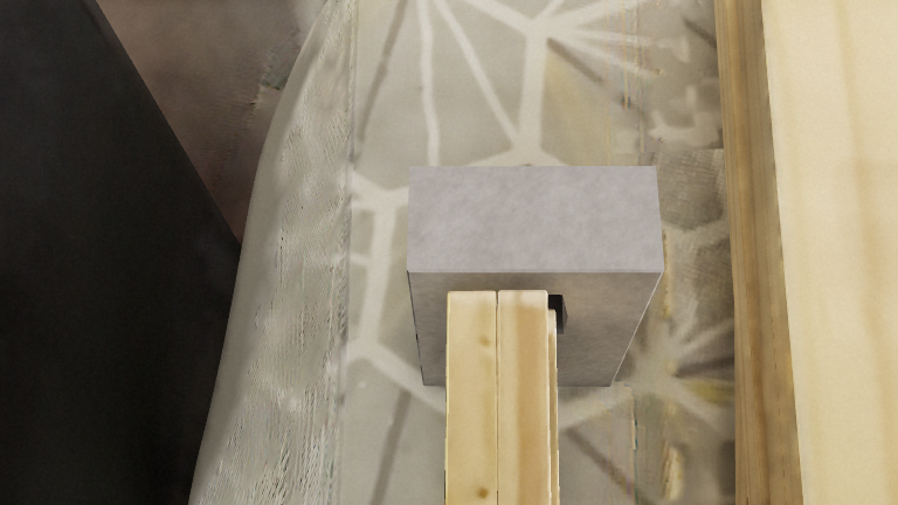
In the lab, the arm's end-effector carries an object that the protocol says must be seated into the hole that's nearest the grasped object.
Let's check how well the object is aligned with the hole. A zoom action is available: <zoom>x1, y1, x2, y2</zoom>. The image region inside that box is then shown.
<zoom>290, 105, 690, 505</zoom>
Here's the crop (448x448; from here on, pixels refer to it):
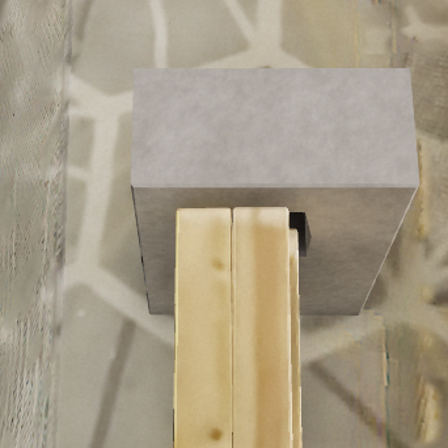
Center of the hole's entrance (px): [248, 235]
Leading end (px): [238, 227]
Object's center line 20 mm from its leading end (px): [239, 316]
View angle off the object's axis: 70°
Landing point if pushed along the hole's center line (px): [238, 215]
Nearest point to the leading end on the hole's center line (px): [248, 246]
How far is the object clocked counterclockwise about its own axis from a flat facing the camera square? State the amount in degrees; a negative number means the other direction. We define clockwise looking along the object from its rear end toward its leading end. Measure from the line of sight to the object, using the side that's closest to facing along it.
1
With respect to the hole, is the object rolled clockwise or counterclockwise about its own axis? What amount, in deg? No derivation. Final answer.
3° counterclockwise
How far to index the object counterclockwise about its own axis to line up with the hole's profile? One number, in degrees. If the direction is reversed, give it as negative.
-3
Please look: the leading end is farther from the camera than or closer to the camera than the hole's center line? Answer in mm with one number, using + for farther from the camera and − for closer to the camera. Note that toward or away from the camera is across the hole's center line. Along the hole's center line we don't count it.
-12.7
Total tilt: 1°
